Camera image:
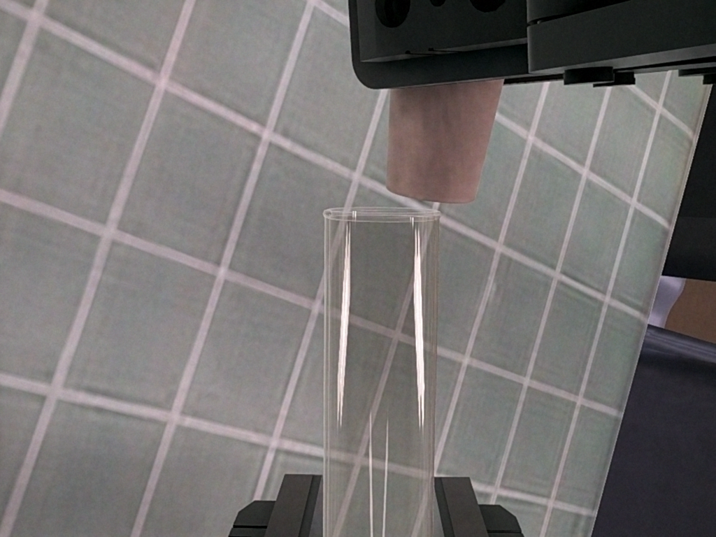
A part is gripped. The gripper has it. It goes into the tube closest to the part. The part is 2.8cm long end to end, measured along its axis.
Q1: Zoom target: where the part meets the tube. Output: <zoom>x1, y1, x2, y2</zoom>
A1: <zoom>230, 0, 570, 340</zoom>
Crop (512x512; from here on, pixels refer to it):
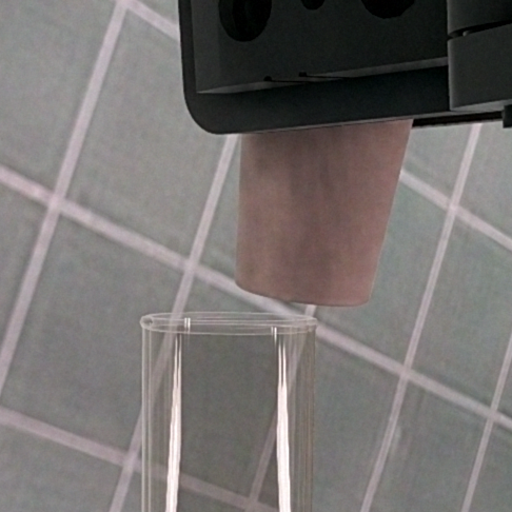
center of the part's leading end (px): (301, 294)
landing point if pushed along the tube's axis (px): (300, 315)
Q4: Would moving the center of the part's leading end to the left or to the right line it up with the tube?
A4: left
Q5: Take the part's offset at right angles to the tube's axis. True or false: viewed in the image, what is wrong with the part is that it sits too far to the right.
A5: True
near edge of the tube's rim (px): (226, 321)
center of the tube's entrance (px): (229, 317)
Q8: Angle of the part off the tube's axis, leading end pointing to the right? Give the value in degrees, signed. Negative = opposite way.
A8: -7
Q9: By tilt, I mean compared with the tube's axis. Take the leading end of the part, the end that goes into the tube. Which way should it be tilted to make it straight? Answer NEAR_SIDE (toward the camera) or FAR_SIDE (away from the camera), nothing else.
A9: NEAR_SIDE
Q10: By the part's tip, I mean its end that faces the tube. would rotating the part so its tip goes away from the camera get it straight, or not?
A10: no
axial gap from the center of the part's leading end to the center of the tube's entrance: 2.4 mm
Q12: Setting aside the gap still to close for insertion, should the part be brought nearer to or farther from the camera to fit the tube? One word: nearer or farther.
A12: nearer
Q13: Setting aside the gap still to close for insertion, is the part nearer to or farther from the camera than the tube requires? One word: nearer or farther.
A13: farther
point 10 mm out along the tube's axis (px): (230, 225)
